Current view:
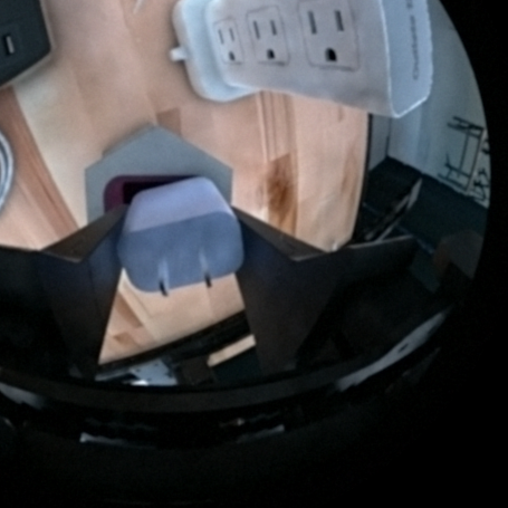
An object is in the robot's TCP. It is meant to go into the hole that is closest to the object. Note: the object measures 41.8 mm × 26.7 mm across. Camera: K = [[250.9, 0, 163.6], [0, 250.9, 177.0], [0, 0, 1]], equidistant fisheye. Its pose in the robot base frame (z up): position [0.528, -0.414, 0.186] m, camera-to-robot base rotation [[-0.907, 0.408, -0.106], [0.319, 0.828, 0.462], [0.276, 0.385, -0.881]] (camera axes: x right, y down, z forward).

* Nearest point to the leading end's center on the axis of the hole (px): [158, 213]

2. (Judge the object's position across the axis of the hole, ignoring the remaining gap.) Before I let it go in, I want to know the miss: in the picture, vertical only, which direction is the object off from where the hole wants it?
Up

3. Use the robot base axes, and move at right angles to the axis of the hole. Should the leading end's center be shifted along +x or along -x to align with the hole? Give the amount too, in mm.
+x, 8.8 mm
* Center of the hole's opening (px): [158, 212]
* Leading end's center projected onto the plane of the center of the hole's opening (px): [176, 208]

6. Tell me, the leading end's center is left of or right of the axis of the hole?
Right

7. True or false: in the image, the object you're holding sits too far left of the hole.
False
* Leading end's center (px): [176, 209]

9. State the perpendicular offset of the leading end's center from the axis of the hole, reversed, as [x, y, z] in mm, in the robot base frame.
[8.8, -1.2, -1.9]

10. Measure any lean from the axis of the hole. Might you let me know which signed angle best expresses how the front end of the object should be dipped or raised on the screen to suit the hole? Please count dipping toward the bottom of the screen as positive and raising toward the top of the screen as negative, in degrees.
+7°

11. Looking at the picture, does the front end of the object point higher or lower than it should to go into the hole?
higher

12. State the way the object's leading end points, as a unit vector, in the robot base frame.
[-0.20, 0.24, -0.95]

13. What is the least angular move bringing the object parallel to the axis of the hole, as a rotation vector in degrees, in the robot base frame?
[6, -2, -2]
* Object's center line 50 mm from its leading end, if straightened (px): [185, 251]

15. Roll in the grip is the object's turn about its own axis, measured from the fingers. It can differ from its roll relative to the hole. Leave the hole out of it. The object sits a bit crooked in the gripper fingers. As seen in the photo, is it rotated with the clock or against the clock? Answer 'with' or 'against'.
against

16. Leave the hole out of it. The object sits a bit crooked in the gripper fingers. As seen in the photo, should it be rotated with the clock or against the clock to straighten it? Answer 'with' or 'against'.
with

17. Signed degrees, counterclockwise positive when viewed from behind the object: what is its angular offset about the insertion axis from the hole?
+15
